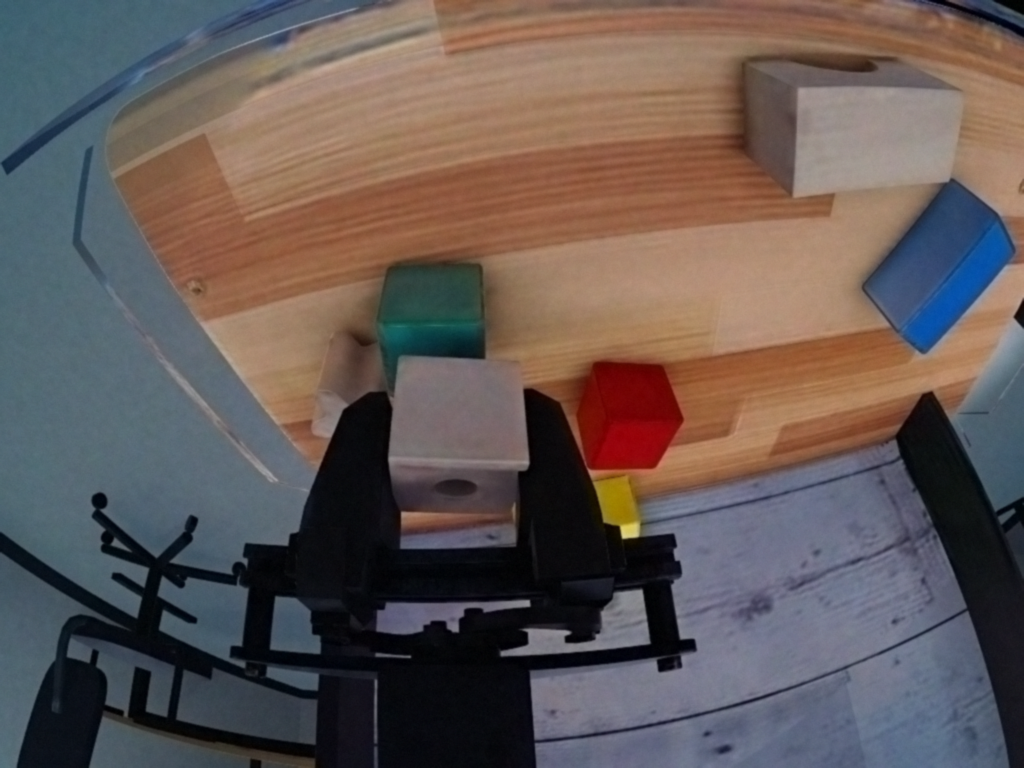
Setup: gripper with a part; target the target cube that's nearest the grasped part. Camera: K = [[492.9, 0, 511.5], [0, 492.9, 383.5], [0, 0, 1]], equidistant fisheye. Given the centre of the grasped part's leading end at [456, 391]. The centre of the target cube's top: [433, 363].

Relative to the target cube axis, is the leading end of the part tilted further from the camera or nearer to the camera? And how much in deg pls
Nearer, 6°

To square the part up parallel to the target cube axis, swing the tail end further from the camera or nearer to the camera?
Nearer
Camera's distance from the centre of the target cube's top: 13.7 cm

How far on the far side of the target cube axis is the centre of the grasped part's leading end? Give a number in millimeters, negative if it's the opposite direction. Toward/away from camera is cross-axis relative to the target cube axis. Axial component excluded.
0.6
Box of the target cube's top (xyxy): [374, 321, 485, 400]
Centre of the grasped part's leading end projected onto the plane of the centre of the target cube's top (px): [456, 366]

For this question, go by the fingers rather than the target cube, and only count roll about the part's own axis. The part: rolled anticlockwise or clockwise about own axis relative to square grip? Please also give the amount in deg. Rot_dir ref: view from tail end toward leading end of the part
Clockwise, 7°
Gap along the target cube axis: 9.6 mm
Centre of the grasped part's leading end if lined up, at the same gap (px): [431, 389]
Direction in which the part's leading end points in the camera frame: [-0.05, -0.80, 0.60]

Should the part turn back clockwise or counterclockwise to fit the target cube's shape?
counterclockwise

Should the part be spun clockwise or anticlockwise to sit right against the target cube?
anticlockwise
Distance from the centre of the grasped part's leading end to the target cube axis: 6.7 mm
